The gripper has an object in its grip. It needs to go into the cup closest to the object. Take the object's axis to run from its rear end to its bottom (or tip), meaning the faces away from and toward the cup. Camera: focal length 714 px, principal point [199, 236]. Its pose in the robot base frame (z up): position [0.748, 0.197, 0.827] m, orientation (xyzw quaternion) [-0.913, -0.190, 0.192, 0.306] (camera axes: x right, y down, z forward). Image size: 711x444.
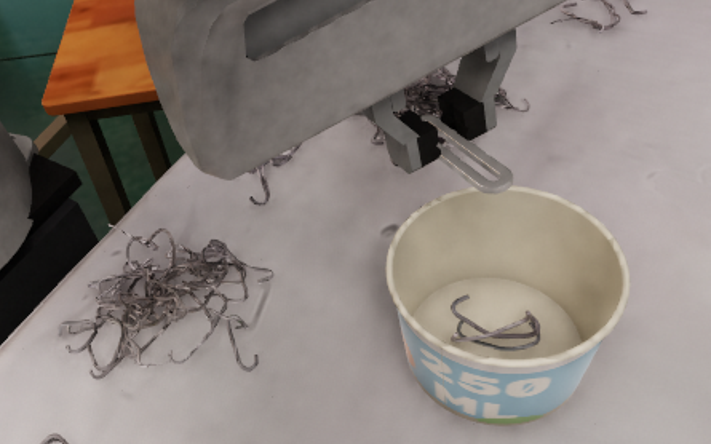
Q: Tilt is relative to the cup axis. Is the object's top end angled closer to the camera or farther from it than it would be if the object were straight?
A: It's angled farther from the camera.

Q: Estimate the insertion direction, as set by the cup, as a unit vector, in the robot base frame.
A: [0.00, 0.00, -1.00]

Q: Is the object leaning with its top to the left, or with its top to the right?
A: Top to the left

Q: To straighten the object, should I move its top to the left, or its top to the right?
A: Top to the right

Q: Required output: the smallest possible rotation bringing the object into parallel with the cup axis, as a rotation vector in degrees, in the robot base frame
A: [2, 8, 0]

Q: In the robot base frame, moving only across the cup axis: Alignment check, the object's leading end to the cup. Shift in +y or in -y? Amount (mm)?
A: -y, 18 mm

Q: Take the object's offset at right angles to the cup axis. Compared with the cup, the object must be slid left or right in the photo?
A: Right

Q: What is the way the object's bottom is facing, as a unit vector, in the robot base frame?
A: [0.13, -0.04, -0.99]

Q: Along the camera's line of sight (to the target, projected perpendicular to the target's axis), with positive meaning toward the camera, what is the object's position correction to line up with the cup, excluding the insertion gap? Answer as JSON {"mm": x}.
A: {"mm": 23}

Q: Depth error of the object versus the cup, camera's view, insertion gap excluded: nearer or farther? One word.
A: farther
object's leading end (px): [457, 155]
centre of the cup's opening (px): [501, 265]
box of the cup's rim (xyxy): [392, 188, 623, 358]
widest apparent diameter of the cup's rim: 231 px
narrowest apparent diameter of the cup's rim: 169 px
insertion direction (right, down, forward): [0.24, 0.63, 0.74]
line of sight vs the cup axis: 37.4 degrees
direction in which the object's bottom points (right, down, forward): [0.33, 0.69, 0.65]
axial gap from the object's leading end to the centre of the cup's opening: 42 mm
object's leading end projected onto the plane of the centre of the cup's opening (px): [454, 221]
